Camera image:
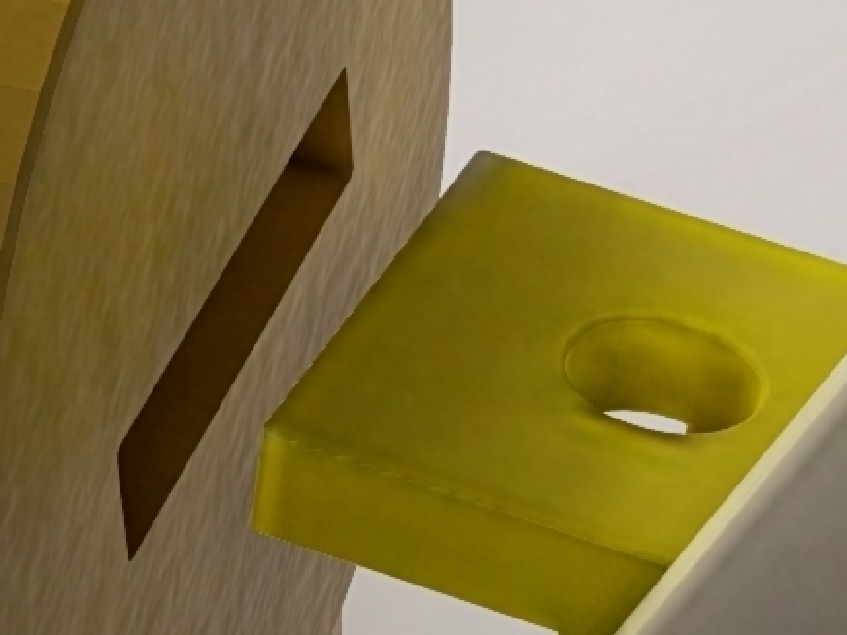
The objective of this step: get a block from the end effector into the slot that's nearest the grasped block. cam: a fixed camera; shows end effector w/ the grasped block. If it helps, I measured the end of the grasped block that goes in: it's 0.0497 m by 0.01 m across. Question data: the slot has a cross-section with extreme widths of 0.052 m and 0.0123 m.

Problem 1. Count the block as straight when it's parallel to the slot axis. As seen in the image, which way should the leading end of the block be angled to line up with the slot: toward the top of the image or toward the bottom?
bottom
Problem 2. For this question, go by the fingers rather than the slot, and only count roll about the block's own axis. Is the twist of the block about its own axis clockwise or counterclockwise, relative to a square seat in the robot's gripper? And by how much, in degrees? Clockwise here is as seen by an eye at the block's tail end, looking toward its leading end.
counterclockwise, 1.0 degrees
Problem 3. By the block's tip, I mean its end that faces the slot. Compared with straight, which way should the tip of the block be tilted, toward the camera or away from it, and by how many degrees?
Away from the camera, 3.0°
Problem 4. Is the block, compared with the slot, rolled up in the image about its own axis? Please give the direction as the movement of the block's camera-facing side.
yes
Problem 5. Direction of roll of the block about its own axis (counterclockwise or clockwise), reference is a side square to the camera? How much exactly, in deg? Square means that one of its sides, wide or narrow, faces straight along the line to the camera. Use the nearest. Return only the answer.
counterclockwise, 34.4 degrees
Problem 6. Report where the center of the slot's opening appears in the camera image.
[242, 304]
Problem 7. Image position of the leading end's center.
[368, 328]
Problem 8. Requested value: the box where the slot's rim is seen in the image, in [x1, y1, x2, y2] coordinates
[115, 63, 353, 565]
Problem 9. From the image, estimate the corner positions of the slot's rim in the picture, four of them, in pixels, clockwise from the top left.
[345, 63], [353, 173], [129, 565], [115, 451]
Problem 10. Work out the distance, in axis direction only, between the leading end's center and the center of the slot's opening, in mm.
11.1 mm
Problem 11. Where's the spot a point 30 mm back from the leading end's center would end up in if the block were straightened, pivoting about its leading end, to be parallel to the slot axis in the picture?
[714, 396]
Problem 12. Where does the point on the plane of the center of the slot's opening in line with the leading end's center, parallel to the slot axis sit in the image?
[242, 304]
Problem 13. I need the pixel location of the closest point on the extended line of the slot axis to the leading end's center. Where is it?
[367, 328]
